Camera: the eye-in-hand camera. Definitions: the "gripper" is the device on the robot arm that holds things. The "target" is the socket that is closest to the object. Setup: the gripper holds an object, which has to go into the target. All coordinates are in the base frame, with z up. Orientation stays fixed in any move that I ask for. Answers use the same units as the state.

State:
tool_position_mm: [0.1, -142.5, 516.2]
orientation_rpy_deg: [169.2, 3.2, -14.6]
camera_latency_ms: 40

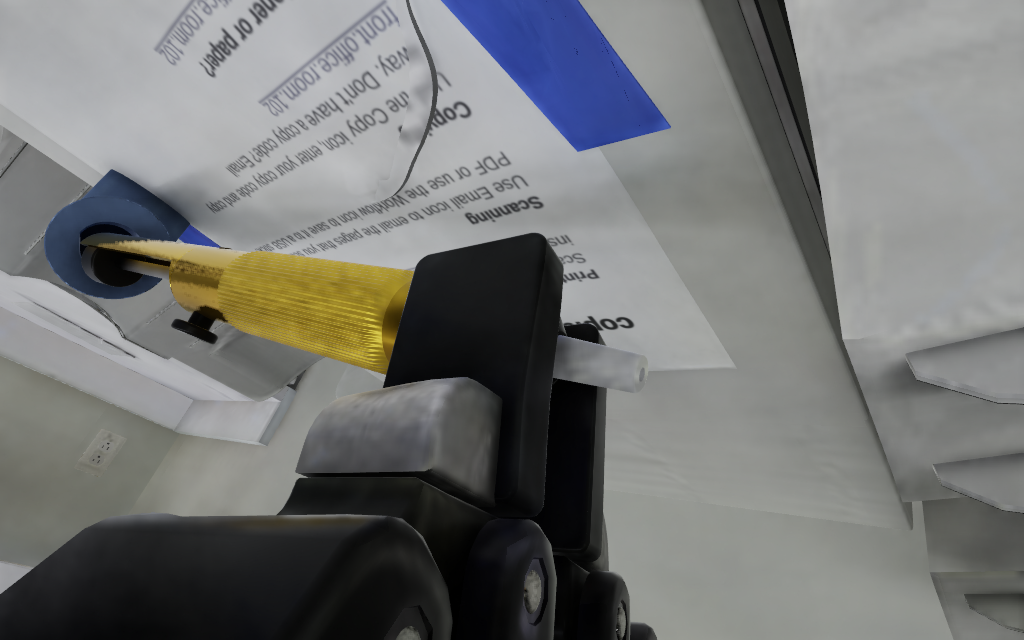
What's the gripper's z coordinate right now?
516.2
